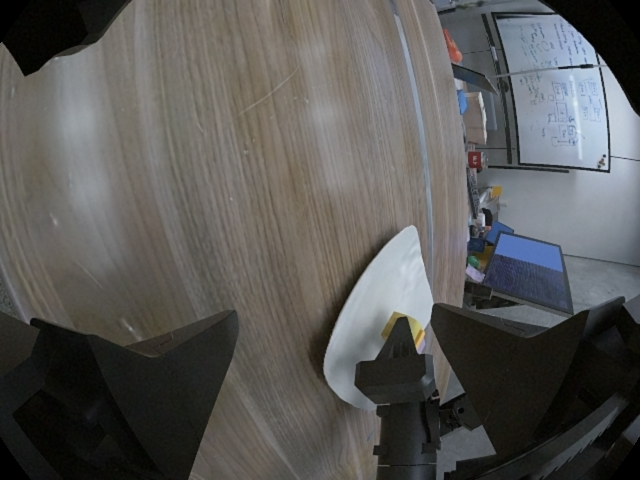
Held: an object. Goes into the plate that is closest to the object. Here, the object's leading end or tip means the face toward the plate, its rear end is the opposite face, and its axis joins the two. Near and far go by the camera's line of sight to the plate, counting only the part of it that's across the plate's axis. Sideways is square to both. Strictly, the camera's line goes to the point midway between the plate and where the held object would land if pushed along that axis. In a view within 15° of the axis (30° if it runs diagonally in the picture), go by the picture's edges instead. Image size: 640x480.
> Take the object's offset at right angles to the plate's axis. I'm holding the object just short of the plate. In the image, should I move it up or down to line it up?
up
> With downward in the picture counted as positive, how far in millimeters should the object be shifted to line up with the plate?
-7.6 mm
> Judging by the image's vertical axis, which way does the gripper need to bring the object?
Up
